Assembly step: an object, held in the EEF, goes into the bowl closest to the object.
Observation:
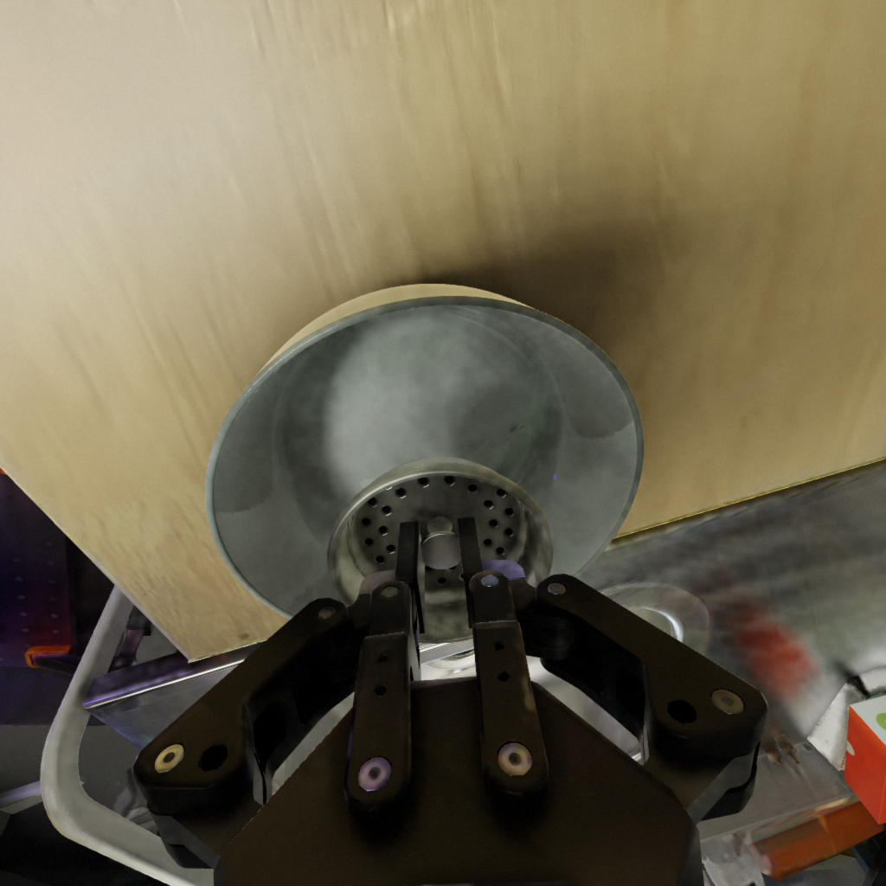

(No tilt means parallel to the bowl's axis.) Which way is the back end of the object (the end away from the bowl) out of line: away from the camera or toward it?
Toward it
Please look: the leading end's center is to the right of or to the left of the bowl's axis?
left
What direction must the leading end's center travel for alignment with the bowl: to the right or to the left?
right
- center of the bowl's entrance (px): (440, 512)
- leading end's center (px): (438, 525)
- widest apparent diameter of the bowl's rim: 433 px
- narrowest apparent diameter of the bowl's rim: 327 px
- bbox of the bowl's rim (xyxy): [212, 305, 639, 640]
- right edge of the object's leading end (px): (518, 509)
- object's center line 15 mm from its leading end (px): (440, 550)
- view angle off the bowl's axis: 44°
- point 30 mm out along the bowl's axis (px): (455, 568)
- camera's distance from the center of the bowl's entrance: 20.3 cm
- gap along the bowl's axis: 6.1 mm
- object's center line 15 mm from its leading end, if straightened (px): (445, 553)
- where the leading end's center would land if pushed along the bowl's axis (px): (435, 515)
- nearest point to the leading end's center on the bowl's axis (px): (443, 522)
